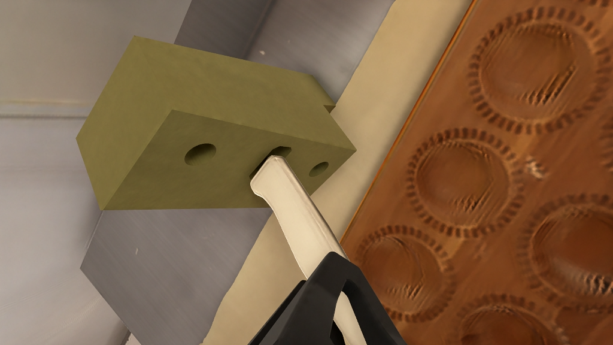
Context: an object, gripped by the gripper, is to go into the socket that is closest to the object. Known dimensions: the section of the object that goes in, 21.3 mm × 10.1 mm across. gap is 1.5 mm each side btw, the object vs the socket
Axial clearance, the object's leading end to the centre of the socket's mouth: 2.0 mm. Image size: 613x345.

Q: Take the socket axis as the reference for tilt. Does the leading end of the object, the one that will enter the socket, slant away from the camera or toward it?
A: away
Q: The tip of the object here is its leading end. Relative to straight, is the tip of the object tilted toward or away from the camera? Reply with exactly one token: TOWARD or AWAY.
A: AWAY
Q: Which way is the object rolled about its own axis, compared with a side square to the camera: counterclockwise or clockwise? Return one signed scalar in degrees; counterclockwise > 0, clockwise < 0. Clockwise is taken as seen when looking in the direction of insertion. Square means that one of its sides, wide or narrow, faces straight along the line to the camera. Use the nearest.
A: 35
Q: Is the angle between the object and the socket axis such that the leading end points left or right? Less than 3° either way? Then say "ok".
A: ok
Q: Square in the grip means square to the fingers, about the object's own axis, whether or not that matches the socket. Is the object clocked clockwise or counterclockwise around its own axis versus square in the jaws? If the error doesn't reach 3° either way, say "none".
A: none
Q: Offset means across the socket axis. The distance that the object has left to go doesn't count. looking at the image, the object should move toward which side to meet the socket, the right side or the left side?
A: the right side
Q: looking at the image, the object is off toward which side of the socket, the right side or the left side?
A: the left side
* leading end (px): (265, 168)
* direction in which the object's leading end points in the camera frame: [-0.47, -0.71, 0.52]
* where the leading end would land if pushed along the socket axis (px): (263, 165)
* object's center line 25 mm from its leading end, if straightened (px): (290, 210)
